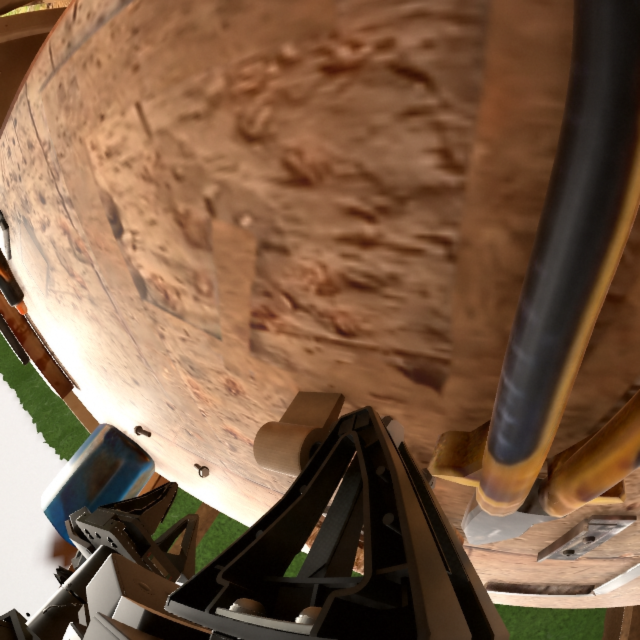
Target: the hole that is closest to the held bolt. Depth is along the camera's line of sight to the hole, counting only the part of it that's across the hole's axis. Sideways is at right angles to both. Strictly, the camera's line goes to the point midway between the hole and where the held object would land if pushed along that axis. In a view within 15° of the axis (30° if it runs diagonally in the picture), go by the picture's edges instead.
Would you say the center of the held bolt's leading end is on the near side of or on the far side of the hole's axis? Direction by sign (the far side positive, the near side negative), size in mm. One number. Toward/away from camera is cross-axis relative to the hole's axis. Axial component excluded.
8
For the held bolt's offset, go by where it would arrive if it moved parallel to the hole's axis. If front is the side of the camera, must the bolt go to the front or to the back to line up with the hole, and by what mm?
To the front, 8 mm.
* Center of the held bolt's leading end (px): (334, 429)
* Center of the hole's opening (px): (316, 454)
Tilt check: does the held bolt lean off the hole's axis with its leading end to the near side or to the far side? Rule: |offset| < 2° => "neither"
Far side
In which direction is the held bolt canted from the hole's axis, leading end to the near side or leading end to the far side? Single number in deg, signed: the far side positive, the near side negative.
4.8
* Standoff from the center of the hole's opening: 0 mm
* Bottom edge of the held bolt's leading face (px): (332, 439)
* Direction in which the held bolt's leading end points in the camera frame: [-0.76, 0.11, 0.64]
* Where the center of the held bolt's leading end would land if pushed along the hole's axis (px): (333, 429)
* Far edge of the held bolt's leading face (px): (339, 430)
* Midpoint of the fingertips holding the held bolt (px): (368, 432)
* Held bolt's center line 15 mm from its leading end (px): (368, 433)
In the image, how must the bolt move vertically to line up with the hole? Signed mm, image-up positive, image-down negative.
-10 mm
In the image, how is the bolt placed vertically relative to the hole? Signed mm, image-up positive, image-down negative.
+10 mm
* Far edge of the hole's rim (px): (323, 454)
